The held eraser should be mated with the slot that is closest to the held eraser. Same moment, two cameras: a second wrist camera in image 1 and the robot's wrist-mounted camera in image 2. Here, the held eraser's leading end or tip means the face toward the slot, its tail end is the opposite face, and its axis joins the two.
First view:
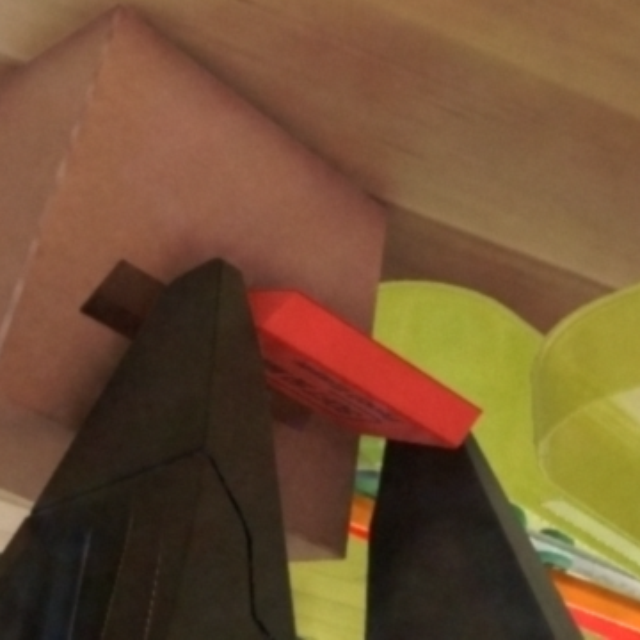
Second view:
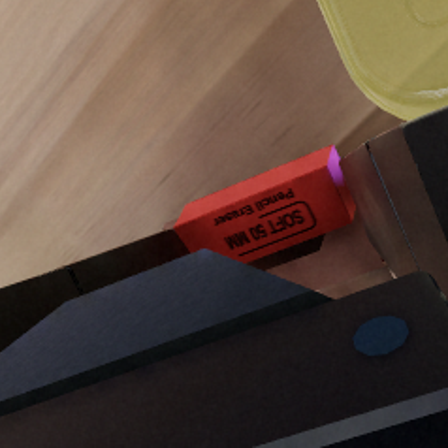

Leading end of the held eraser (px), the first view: (283, 365)
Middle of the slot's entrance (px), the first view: (216, 350)
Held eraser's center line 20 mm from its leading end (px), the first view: (382, 373)
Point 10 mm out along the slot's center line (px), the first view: (265, 337)
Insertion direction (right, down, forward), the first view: [-0.71, 0.31, 0.63]
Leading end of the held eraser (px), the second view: (282, 239)
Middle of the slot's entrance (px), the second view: (247, 265)
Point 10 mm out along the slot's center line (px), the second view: (232, 234)
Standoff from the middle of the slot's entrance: 2 mm
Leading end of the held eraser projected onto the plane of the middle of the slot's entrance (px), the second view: (286, 246)
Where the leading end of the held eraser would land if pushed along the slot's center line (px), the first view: (271, 368)

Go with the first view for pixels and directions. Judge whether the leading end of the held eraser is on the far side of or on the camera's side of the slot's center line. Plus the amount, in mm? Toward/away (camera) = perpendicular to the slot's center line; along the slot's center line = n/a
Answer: Far side, 10 mm

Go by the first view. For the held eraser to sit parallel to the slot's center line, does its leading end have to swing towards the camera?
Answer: Yes

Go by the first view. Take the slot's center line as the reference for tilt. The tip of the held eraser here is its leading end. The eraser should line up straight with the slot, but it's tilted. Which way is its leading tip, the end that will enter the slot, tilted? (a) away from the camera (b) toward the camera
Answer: a

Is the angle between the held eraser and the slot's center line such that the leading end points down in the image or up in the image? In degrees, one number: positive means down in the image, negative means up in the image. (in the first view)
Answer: -11

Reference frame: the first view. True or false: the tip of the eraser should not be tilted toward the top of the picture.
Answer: True

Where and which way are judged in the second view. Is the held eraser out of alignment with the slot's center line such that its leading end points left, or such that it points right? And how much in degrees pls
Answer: Right, 3 deg

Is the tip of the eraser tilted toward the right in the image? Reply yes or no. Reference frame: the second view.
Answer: yes
